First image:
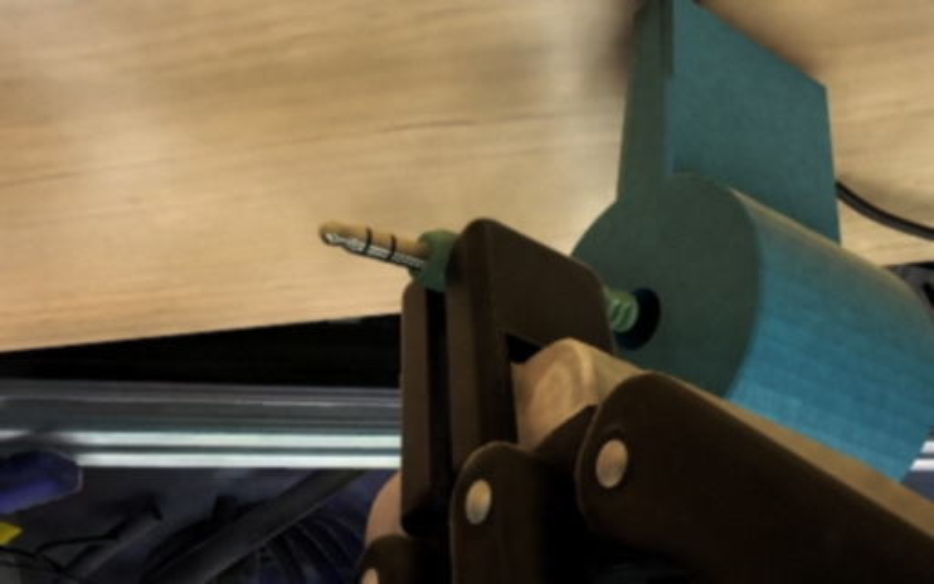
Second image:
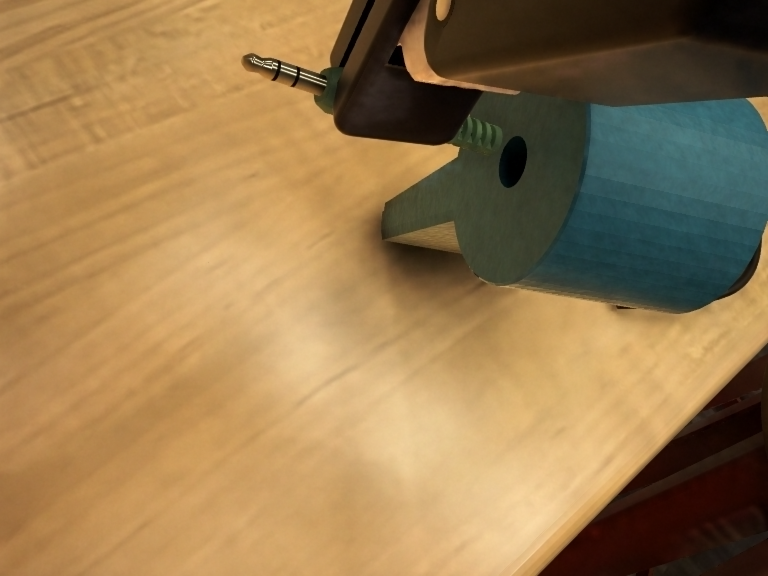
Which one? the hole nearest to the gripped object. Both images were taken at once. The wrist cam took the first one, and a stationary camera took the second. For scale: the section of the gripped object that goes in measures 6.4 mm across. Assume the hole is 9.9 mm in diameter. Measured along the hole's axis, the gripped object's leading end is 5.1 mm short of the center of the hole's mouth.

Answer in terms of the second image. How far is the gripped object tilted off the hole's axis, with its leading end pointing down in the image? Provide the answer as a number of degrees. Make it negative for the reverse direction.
4.2
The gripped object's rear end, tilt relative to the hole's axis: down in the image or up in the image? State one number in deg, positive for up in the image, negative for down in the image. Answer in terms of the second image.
4.2
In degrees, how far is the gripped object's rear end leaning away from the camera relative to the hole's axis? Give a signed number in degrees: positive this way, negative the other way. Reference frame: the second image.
-5.4
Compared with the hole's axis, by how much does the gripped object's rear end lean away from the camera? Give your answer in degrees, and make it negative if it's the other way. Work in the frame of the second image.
-5.4
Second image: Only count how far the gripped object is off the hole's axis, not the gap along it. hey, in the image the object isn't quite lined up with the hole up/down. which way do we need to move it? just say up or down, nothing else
down
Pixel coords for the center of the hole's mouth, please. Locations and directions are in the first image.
(636, 319)
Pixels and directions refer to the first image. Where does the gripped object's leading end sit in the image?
(624, 312)
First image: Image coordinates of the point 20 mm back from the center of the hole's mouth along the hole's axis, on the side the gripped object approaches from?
(534, 278)
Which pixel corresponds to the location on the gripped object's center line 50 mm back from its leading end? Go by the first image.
(327, 231)
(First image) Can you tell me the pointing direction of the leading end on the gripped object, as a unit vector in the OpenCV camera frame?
[0.79, 0.20, 0.58]
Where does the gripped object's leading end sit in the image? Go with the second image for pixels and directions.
(493, 141)
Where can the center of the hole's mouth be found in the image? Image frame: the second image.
(512, 161)
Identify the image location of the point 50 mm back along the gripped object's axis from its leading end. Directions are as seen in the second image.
(248, 61)
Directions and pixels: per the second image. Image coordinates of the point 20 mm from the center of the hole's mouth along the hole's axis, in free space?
(418, 141)
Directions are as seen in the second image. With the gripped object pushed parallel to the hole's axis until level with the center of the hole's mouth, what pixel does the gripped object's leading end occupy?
(516, 146)
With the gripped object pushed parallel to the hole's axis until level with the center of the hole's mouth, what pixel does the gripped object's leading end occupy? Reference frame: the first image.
(649, 322)
